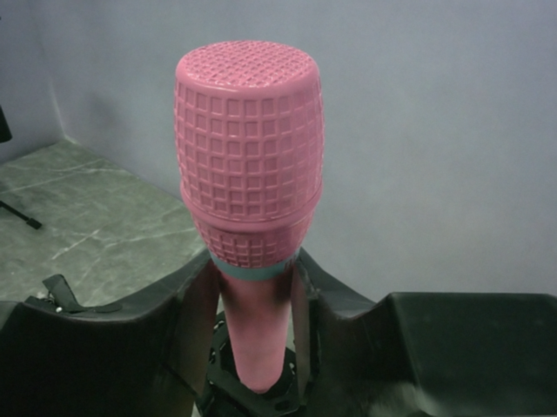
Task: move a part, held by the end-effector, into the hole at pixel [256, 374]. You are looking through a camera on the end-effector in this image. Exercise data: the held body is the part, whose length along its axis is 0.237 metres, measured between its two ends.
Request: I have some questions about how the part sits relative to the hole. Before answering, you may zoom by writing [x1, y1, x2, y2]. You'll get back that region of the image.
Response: [220, 307, 330, 417]
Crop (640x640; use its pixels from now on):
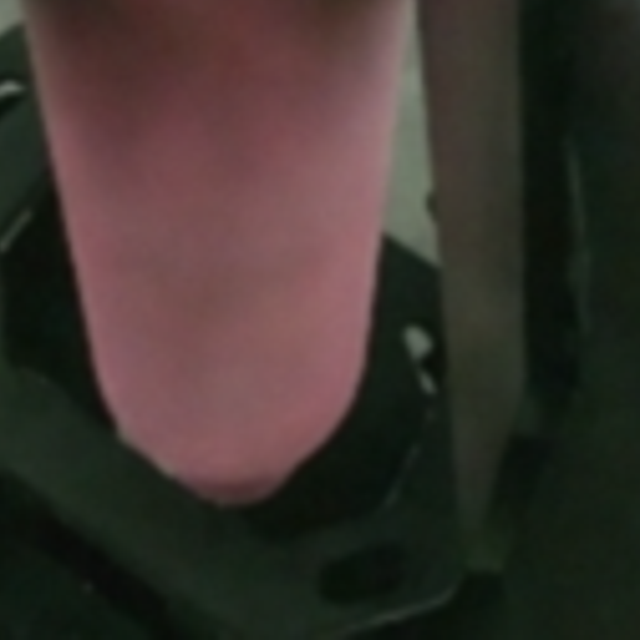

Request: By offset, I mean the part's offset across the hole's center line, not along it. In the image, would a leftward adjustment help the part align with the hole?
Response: Yes

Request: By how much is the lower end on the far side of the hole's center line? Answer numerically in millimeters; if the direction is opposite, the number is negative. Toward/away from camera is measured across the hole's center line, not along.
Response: -12.1

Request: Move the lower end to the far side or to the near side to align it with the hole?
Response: far side

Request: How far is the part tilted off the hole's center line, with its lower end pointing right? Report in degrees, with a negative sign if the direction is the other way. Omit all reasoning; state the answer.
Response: +7

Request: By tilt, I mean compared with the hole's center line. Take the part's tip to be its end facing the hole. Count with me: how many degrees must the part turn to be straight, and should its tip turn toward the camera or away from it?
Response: 3 degrees, toward the camera.

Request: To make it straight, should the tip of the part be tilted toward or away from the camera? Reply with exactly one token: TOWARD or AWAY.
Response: TOWARD
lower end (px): (234, 438)
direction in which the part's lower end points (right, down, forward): [-0.03, 0.72, 0.69]
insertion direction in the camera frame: [-0.16, 0.72, 0.67]
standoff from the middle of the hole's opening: 23.5 mm
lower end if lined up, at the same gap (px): (228, 334)
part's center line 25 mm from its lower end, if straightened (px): (259, 368)
